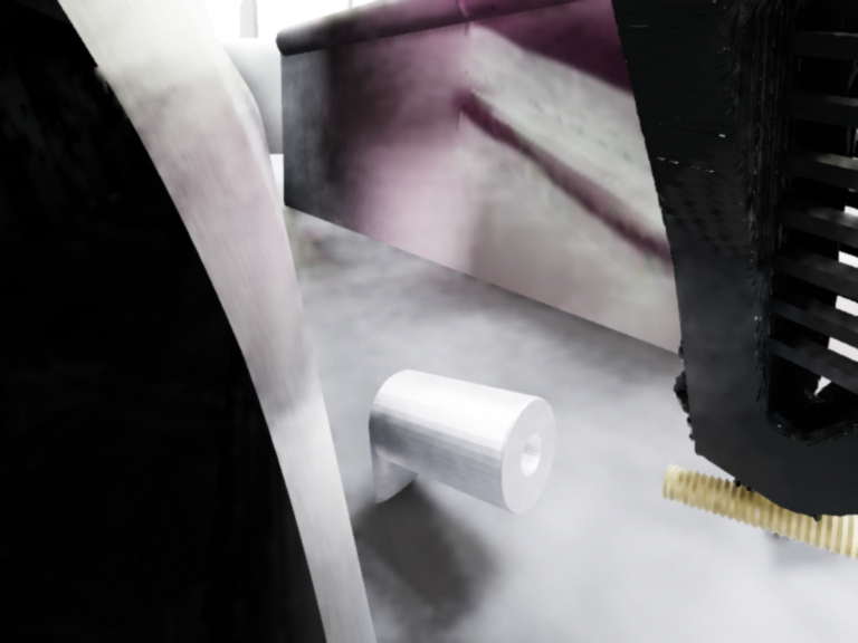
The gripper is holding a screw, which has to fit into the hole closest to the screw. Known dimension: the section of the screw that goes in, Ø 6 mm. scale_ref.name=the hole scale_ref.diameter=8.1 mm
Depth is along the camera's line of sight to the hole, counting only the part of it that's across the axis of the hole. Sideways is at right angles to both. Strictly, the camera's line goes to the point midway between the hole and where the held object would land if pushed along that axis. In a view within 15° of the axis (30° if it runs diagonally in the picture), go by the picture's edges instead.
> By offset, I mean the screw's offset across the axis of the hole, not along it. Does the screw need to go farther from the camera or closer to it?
Closer to the camera, by 4 mm.
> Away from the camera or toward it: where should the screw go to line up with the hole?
Toward it
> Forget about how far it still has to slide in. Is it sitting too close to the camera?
No
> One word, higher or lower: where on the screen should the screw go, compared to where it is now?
lower
